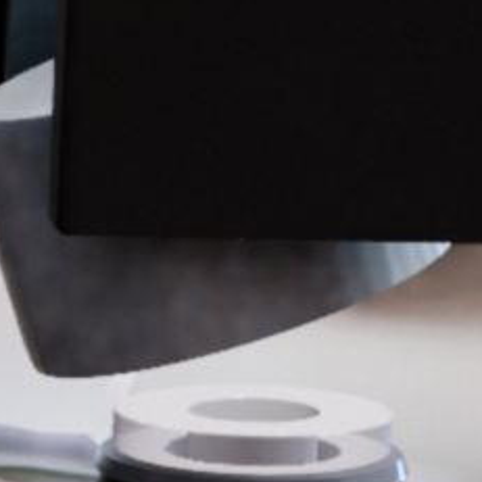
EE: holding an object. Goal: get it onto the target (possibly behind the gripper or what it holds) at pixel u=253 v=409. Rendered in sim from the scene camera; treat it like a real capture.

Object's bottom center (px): x=243, y=297
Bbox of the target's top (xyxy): [113, 383, 392, 436]
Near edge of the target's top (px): x=252, y=436
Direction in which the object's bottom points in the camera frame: [0.29, 0.93, 0.24]
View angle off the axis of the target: 79°
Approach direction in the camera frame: [-0.04, 0.98, 0.19]
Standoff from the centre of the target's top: 6.0 mm
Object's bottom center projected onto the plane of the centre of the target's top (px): x=240, y=394
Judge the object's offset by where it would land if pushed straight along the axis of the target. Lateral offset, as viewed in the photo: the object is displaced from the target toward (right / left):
Left
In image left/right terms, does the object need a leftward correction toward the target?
No
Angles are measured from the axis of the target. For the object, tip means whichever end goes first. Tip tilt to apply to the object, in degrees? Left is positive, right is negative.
+19°
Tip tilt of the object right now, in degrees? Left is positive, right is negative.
-19°
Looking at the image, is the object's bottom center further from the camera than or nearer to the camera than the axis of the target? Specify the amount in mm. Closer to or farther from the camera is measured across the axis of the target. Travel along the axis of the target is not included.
4.9 mm further
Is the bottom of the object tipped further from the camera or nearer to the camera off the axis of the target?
Further
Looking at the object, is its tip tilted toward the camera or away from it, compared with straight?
away
